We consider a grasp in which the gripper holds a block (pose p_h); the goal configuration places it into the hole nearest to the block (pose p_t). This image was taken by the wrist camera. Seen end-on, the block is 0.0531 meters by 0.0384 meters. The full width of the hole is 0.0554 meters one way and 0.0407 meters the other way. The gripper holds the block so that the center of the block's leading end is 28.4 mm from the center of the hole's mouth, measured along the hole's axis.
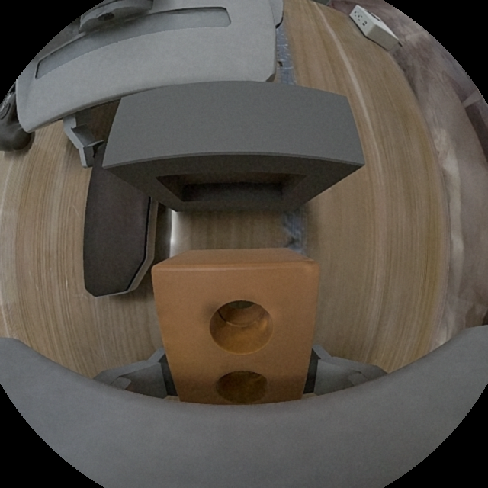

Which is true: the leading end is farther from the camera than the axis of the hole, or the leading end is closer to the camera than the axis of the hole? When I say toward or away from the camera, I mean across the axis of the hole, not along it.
Closer
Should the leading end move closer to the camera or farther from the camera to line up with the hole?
Farther
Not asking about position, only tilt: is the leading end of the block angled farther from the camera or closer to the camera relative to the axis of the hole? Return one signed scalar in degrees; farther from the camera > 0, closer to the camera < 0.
-6
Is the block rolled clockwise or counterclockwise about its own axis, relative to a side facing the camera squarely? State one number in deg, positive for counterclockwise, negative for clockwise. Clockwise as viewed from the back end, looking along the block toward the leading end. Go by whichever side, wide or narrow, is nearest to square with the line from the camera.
1
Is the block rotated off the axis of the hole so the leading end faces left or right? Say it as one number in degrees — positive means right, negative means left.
-1
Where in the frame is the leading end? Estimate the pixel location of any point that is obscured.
(235,254)
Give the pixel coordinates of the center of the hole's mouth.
(231,189)
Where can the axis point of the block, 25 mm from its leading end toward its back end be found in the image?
(237,314)
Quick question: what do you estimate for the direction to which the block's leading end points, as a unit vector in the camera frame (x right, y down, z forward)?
[-0.02, -1.00, -0.09]
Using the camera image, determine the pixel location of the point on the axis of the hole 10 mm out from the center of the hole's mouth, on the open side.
(231,211)
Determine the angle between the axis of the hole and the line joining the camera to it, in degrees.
73
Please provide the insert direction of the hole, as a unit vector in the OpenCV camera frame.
[-0.01, -1.00, 0.02]
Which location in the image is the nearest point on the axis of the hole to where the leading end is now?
(231,254)
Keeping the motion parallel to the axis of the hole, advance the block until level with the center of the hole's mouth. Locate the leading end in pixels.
(235,183)
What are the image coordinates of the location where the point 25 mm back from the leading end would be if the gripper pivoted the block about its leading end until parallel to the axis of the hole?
(236,316)
